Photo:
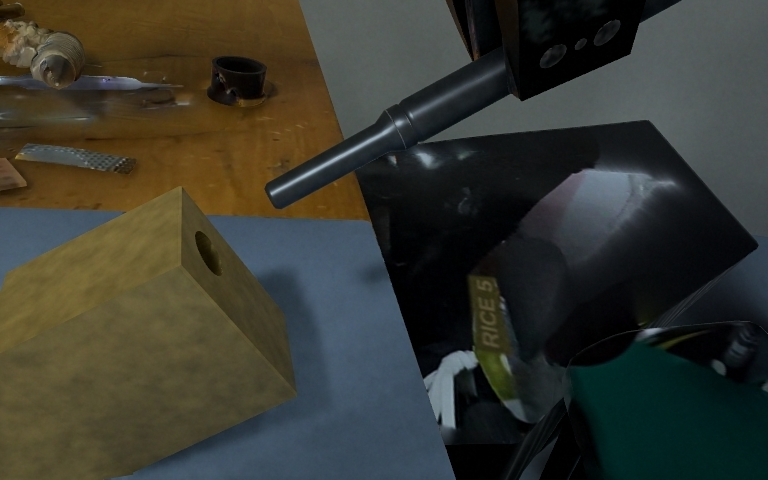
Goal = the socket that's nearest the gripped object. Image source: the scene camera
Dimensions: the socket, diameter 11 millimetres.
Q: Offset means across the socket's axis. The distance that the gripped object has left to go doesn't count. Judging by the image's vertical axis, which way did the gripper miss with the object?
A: Up
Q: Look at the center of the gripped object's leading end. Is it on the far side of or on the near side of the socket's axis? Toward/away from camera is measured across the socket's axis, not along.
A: far side
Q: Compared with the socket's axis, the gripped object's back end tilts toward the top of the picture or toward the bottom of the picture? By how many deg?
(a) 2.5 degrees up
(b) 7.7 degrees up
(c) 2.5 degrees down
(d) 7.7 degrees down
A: a
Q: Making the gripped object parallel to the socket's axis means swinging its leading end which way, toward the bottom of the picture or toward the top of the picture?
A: up
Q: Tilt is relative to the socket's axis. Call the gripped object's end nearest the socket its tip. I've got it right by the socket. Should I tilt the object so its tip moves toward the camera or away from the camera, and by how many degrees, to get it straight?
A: Tip away from the camera, 6.2°
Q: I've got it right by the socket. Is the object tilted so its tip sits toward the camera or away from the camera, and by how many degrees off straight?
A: Tip toward the camera, 6.2°
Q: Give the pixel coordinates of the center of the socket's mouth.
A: (209, 253)
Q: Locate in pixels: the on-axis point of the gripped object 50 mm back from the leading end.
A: (469, 89)
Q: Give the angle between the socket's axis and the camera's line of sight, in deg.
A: 71.6 degrees
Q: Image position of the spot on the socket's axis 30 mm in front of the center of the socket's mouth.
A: (331, 193)
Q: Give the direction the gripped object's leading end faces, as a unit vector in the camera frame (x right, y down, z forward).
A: [-0.88, 0.48, -0.02]
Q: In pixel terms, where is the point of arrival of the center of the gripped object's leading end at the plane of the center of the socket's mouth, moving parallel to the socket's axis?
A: (201, 232)
